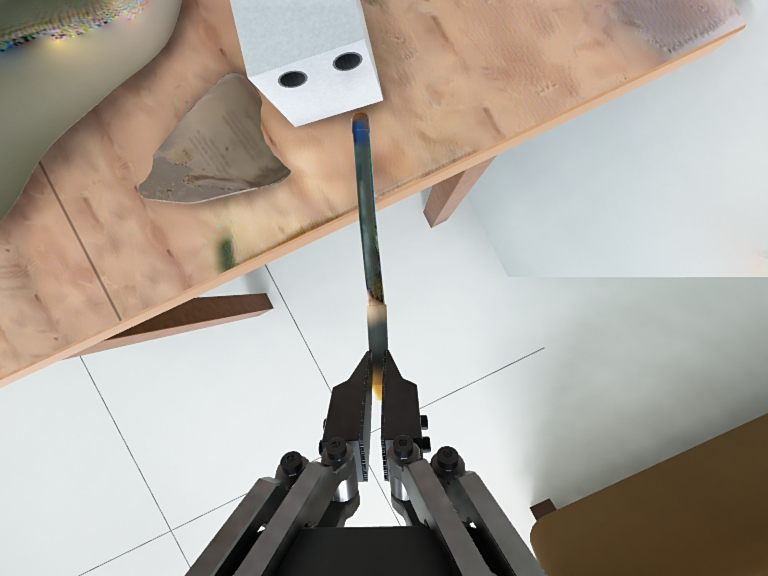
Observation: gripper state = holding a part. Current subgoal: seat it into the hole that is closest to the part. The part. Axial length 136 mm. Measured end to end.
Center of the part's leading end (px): (359, 114)
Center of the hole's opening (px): (347, 61)
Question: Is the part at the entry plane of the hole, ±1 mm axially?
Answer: No
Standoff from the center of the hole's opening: 21 mm
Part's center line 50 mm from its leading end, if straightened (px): (383, 216)
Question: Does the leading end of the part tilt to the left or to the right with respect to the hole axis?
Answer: Right
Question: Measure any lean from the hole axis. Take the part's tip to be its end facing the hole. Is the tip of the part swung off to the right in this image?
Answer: Yes.
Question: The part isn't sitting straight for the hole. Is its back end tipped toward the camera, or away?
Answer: Toward
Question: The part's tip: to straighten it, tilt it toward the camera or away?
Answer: Toward, by 2°.
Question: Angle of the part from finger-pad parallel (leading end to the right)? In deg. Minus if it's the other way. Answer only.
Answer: -1
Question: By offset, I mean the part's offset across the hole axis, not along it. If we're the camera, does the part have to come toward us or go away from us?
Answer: toward us
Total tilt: 9 deg
